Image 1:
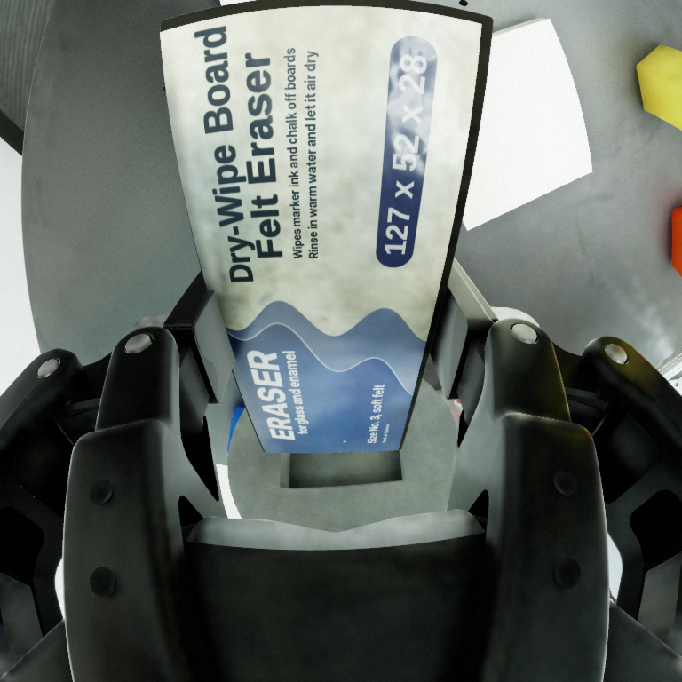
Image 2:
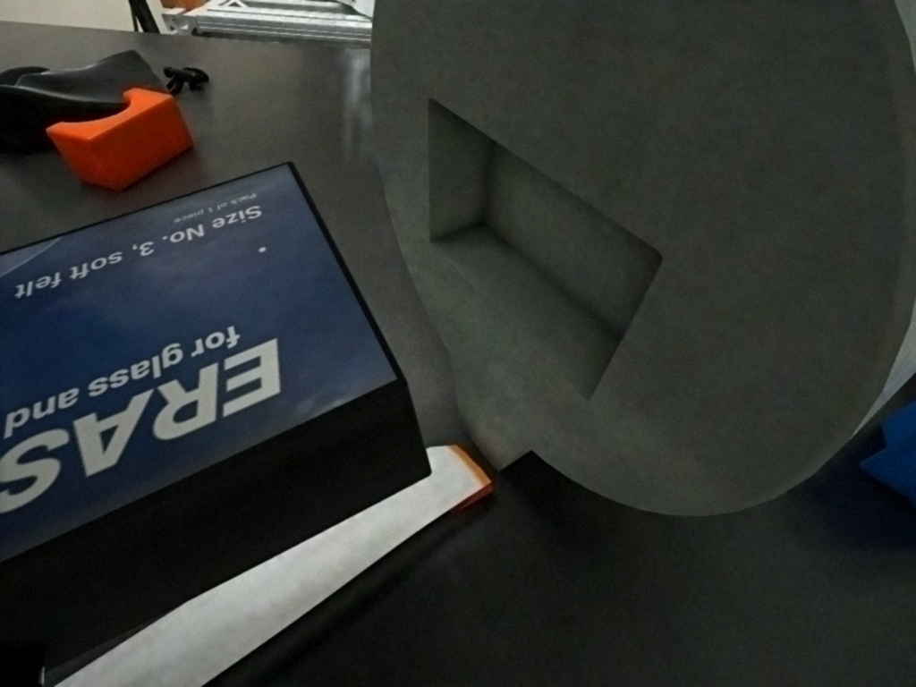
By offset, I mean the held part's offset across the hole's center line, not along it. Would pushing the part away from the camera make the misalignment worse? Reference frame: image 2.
Yes

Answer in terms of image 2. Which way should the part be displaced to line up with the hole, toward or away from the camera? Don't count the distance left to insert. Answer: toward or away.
toward

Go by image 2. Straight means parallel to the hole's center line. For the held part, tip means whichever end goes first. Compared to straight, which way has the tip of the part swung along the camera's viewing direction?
Toward the camera

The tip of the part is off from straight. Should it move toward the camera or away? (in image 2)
away

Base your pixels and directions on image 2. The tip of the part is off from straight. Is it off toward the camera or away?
toward
